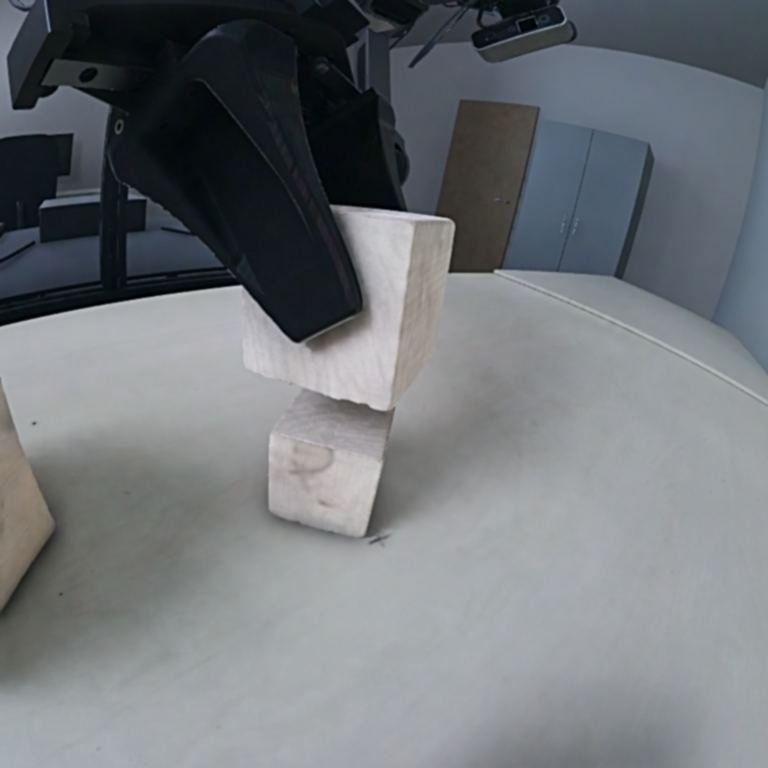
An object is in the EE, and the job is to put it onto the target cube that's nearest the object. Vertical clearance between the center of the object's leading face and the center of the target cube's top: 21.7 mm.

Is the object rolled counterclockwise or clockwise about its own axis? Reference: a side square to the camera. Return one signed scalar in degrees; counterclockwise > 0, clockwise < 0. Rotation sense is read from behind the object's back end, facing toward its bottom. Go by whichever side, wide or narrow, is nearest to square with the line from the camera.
-24

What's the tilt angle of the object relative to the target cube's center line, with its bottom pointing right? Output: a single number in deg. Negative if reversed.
5

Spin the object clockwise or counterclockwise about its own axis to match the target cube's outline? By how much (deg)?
13° counterclockwise

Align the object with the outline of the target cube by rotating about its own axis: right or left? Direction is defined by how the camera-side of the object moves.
right

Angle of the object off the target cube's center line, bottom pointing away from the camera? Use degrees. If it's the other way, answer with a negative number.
-1

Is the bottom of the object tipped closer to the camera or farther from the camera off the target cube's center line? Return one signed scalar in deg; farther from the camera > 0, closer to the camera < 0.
-1

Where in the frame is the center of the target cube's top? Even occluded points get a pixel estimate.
[339, 415]

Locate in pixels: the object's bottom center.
[346, 361]

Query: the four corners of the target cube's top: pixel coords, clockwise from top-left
[304, 380], [397, 402], [384, 460], [269, 431]

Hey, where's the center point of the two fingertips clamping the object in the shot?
[371, 295]

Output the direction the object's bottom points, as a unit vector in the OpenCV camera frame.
[-0.11, 0.89, 0.45]

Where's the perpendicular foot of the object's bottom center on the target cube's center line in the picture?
[347, 361]

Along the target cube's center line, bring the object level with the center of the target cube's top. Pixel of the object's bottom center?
[338, 415]

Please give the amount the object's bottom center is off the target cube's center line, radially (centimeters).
0.0
